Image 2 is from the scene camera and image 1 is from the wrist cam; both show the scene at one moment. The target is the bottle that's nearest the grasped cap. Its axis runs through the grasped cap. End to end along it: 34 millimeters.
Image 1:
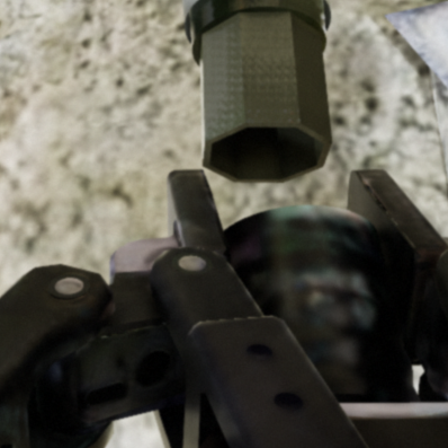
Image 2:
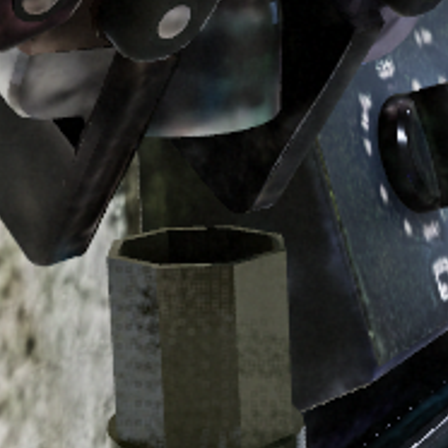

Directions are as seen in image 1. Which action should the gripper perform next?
Swing the grasped cap's back end 5° to the left and 8° further from the camera, pivoting on its leading end. Move the grasped cap 3.7 mm to the left. Then slide it straight on.
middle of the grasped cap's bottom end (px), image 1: (292, 251)
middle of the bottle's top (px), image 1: (265, 154)
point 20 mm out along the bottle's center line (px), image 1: (271, 250)
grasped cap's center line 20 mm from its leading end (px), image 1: (310, 353)
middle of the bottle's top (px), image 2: (195, 245)
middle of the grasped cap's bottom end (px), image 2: (163, 105)
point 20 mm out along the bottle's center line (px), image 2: (188, 101)
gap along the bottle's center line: 19.9 mm
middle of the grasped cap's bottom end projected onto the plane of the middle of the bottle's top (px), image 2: (170, 249)
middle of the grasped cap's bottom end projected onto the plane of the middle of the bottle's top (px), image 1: (284, 157)
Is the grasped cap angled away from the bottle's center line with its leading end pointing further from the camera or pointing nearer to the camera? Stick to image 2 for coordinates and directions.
further
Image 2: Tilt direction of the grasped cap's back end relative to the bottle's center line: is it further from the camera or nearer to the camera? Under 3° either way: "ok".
nearer
